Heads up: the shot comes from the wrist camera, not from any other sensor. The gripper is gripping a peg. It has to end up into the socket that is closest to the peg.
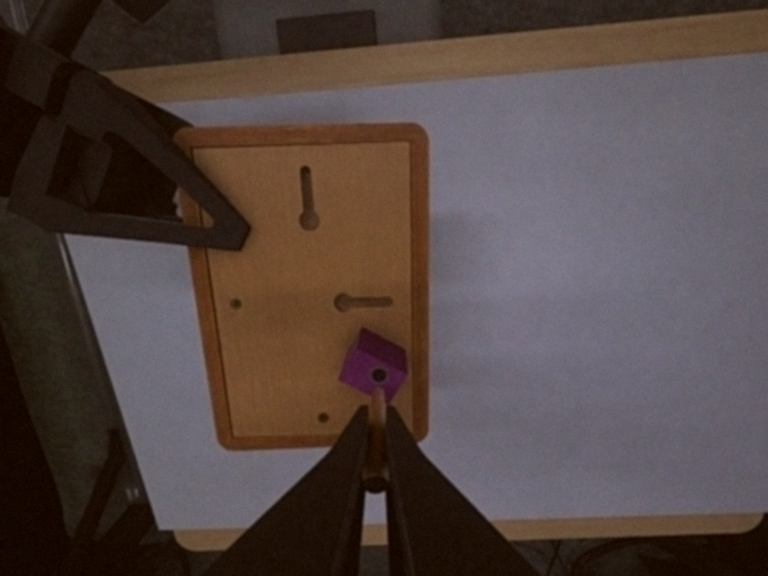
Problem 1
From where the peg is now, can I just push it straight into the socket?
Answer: No. Tilt the peg's rear end 5 degrees towards the camera, pivoting on its leading end. Shift the peg 2.0 mm towards the camera. Then guide it straight in.

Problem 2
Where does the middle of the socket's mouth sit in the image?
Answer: (379, 375)

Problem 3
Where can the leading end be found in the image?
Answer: (377, 392)

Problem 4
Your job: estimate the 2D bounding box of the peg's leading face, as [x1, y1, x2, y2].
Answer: [371, 387, 383, 397]

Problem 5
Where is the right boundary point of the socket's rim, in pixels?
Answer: (386, 375)

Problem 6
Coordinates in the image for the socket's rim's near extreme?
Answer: (379, 368)

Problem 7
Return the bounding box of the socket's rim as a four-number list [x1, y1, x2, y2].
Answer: [371, 368, 386, 382]

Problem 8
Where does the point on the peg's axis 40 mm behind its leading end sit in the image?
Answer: (375, 482)

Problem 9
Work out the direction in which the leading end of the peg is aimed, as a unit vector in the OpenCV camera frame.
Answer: [0.00, -0.32, 0.95]

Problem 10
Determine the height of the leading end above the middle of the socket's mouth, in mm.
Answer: 10.3 mm

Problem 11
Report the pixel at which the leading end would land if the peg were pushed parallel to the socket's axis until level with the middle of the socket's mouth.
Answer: (378, 379)
